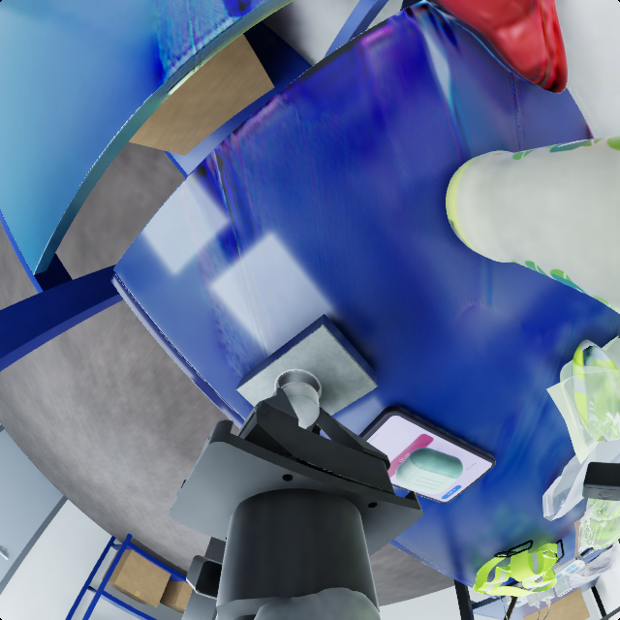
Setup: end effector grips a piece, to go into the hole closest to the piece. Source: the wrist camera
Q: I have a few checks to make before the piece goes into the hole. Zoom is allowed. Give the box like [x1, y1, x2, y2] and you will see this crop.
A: [260, 330, 360, 430]
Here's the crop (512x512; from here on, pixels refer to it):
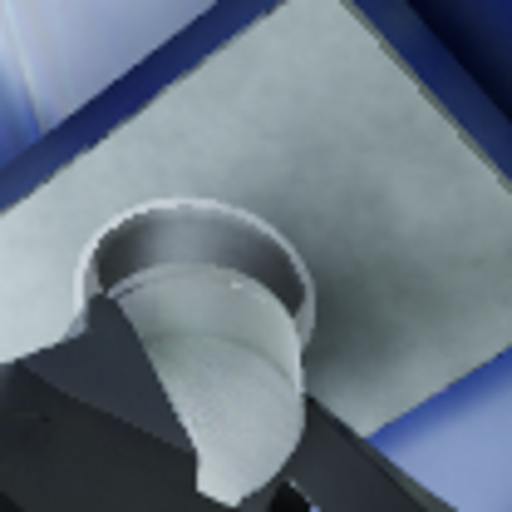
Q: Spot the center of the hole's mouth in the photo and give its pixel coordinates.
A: (193, 303)
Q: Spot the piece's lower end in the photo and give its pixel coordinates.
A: (189, 355)
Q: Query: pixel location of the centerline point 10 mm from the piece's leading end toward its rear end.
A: (189, 398)
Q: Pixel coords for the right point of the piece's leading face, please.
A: (296, 370)
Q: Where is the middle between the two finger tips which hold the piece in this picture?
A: (183, 380)
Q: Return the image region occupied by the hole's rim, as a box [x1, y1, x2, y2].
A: [82, 206, 306, 392]
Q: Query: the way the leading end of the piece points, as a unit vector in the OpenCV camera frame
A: [-0.03, -0.32, 0.95]
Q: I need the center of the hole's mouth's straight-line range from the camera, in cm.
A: 21.7 cm
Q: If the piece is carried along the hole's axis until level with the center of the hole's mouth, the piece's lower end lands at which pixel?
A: (192, 343)
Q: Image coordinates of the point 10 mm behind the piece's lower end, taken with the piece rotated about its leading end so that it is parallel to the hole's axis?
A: (180, 398)
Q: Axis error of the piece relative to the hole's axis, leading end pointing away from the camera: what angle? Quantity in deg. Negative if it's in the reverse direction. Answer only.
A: +2.1
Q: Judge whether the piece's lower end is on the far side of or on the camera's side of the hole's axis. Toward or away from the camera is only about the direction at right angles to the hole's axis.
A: far side
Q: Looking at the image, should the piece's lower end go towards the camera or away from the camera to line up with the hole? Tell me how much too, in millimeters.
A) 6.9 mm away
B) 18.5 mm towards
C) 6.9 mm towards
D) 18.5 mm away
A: C
